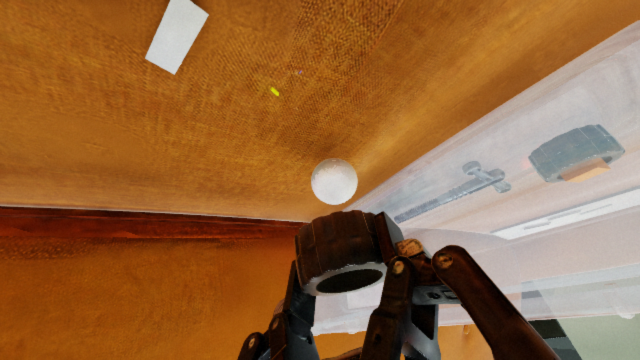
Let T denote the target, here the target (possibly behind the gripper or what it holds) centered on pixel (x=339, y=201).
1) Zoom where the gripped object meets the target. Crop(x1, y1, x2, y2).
crop(270, 140, 420, 290)
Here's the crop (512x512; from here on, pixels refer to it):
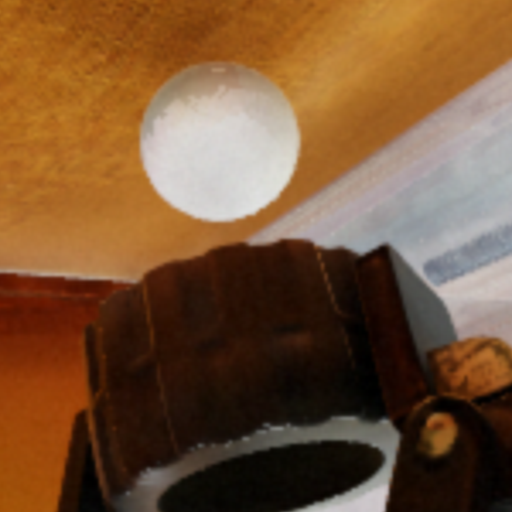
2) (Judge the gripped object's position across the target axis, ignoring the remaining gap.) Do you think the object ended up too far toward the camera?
Yes
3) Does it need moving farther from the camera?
Yes.
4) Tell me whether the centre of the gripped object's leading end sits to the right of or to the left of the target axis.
left
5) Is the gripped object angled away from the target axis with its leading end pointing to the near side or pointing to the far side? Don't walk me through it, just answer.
far side
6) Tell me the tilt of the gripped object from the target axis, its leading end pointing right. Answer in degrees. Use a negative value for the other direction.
0
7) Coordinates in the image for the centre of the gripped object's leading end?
(233, 322)
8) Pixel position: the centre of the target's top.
(236, 209)
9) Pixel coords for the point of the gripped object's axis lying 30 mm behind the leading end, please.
(269, 476)
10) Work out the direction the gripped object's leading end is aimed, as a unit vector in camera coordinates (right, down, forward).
[-0.16, -0.75, 0.64]
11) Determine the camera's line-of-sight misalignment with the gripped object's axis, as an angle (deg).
64°
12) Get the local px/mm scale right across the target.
4.6
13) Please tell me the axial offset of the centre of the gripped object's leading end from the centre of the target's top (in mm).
25.2 mm
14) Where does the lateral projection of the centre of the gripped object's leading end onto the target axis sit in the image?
(265, 319)
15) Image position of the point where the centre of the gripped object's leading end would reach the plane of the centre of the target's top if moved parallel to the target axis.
(206, 210)
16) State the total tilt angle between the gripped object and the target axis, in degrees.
8°
